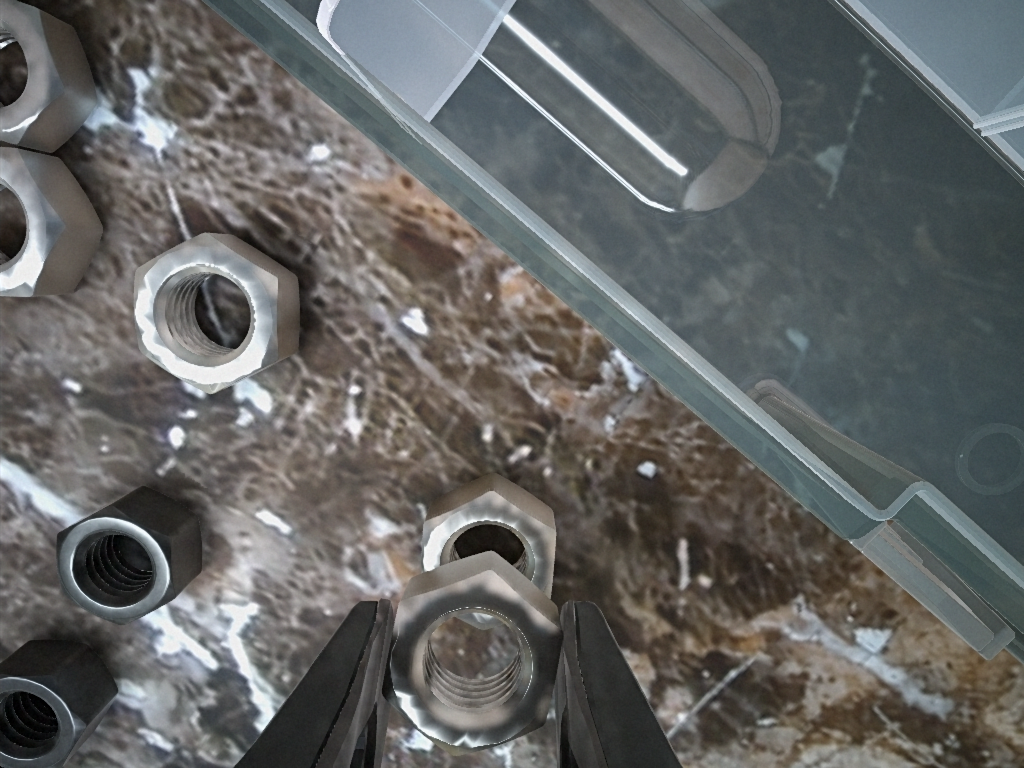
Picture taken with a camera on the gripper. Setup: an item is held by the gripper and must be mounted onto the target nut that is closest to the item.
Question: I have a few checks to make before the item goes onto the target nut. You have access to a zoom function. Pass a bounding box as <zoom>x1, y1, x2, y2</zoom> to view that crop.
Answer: <zoom>300, 438, 630, 768</zoom>
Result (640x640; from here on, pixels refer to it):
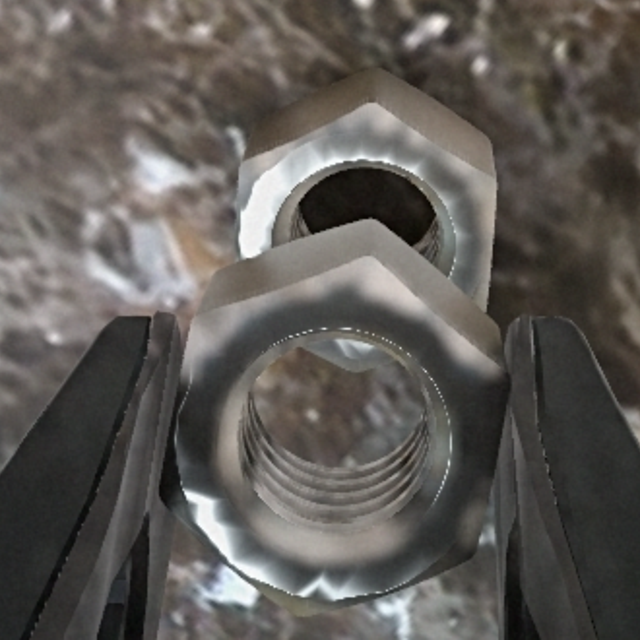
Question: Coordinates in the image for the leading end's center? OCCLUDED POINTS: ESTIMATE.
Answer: [340, 375]
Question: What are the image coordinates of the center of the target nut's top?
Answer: [363, 246]
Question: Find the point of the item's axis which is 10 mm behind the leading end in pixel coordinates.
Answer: [335, 430]
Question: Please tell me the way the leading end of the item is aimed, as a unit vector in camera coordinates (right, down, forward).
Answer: [-0.02, -0.02, 1.00]
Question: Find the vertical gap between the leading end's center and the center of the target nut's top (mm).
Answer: 13.6
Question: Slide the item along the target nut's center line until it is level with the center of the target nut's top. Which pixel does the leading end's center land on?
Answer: [349, 292]
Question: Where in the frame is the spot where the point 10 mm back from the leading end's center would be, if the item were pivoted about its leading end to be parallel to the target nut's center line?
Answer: [332, 452]
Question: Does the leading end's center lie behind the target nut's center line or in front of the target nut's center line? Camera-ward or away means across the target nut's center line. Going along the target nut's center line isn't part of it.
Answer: behind
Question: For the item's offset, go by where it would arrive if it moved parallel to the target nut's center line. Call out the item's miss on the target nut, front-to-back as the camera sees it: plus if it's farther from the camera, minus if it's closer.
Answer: +4.7 mm
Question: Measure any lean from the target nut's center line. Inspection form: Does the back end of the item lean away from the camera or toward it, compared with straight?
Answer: The back end leans 10° toward the camera.
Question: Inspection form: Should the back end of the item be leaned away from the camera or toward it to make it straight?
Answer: The back end should be leaned 10° away from the camera.
